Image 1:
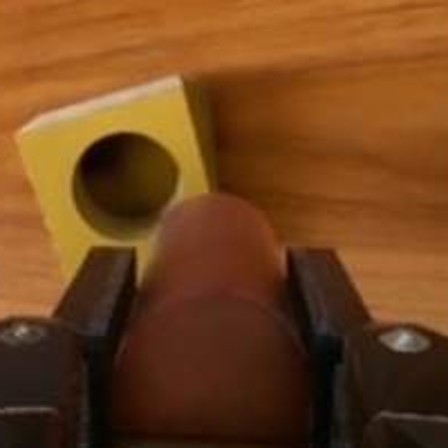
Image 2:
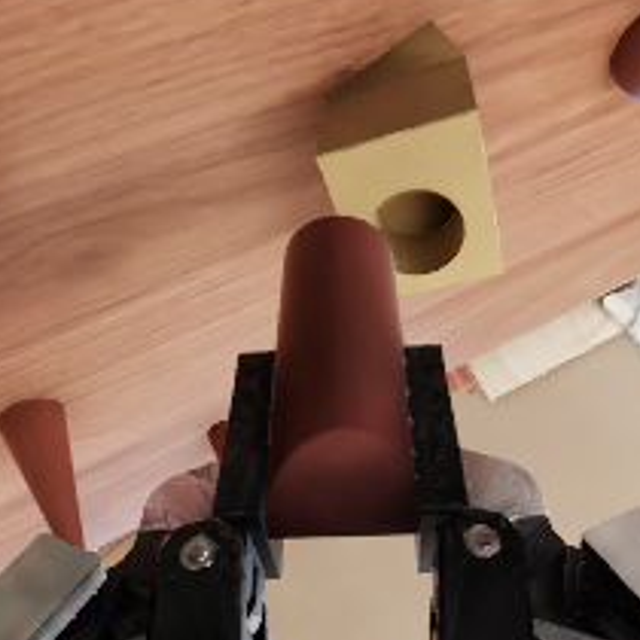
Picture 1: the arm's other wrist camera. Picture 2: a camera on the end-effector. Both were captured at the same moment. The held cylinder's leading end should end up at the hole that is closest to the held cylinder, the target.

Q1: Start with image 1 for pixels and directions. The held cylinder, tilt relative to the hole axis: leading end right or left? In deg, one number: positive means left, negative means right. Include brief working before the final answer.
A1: Leading end at (213, 253)
50 mm back along its center line: (212, 346)
If it were straight, that would be at (239, 350)
The difference has a component of 27.5 px left
At about 6.53 px/mm, that's 27.5 / 6.53 = 4.2 mm
Its back end leans asin(4.2 / 50) = 5° that way, so its leading end points right
Final answer: -5
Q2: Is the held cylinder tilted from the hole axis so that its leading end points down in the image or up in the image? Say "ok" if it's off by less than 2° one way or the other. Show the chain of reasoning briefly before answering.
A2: Leading end at (213, 253)
50 mm back along its center line: (212, 346)
If it were straight, that would be at (239, 350)
The difference has a component of 3.8 px up in the image
At about 5.95 px/mm, that's 3.8 / 5.95 = 0.6 mm
Its back end leans asin(0.6 / 50) = 1° that way, so its leading end points down in the image
Final answer: ok
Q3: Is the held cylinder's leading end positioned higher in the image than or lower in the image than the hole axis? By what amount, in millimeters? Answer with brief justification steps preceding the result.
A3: Leading end at (213, 253), hole at (127, 188)
Gap along the axis ≈ 27.5 mm
Pushed straight in, it lands at (205, 221)
Its miss has a component of 33.6 px down in the image
Scale that way ≈ 3.88 px/mm
Offset = 33.6 / 3.88 = 8.7 mm
Final answer: 8.7 mm lower
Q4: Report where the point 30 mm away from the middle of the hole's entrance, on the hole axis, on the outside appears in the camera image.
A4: (122, 218)
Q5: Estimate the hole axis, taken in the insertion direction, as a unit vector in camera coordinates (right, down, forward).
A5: [-0.04, -0.36, 0.93]
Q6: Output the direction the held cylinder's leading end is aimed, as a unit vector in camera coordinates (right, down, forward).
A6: [0.05, -0.35, 0.94]
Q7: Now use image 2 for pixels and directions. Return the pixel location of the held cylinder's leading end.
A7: (338, 264)
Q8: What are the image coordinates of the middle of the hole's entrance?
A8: (416, 235)
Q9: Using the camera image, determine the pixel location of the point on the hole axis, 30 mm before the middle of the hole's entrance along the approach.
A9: (418, 298)
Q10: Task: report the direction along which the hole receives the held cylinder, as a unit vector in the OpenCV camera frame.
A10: [0.04, -0.73, 0.69]
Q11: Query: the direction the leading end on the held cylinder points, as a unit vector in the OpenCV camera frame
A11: [-0.04, -0.73, 0.68]
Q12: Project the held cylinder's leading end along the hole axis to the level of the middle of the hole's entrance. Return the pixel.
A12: (346, 207)
